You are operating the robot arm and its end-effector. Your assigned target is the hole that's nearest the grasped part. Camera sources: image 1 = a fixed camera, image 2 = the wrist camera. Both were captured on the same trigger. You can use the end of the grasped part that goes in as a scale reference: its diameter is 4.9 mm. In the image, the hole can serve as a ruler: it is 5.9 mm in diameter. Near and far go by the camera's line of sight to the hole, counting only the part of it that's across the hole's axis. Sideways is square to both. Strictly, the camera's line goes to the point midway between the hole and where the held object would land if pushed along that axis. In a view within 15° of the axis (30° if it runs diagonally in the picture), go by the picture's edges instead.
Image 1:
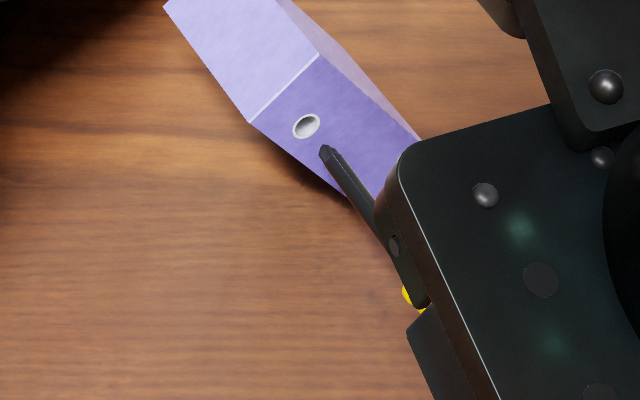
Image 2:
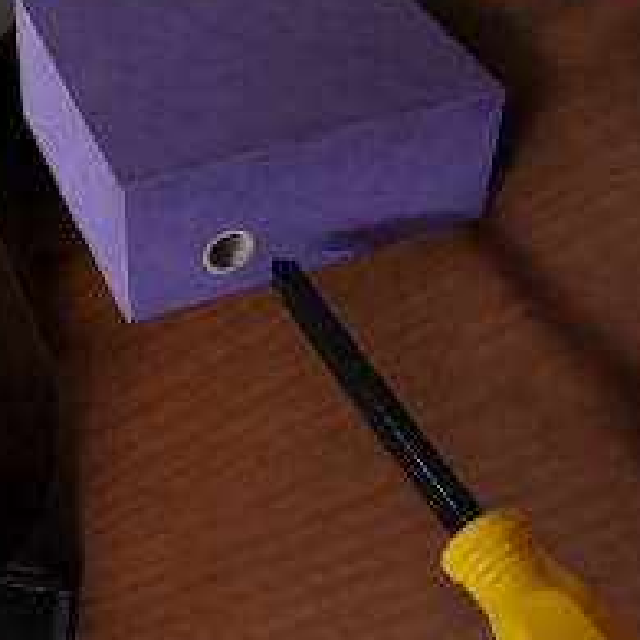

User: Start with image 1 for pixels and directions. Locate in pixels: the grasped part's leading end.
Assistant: (322, 146)
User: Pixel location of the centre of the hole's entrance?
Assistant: (306, 126)
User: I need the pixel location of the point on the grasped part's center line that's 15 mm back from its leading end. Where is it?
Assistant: (352, 186)
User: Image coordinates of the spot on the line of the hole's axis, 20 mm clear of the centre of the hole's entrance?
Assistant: (346, 177)
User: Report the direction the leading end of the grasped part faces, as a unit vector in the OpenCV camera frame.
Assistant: [-0.46, -0.65, 0.61]
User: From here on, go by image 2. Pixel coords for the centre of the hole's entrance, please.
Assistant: (228, 251)
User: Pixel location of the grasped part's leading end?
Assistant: (275, 262)
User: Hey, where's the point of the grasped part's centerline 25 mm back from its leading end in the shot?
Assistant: (373, 397)
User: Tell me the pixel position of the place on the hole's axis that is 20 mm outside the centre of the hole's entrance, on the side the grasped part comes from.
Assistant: (297, 355)
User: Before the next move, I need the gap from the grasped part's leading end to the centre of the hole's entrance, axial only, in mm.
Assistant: 3.6 mm
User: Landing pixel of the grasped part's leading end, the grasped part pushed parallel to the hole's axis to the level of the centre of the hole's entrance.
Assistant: (263, 245)
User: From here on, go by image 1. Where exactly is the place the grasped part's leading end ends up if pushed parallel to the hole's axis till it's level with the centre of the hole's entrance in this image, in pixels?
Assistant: (315, 137)
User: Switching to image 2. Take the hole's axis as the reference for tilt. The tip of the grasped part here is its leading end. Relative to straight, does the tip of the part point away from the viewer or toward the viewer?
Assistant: toward
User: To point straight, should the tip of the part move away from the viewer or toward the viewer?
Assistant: away
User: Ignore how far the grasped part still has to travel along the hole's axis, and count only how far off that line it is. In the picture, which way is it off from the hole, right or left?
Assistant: right
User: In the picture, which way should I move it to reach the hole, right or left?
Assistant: left
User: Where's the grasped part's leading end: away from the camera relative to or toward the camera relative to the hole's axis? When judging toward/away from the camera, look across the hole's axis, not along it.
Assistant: Away
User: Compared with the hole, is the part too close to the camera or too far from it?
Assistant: Too far
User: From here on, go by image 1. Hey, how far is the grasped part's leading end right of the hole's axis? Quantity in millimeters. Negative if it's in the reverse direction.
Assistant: 0.2
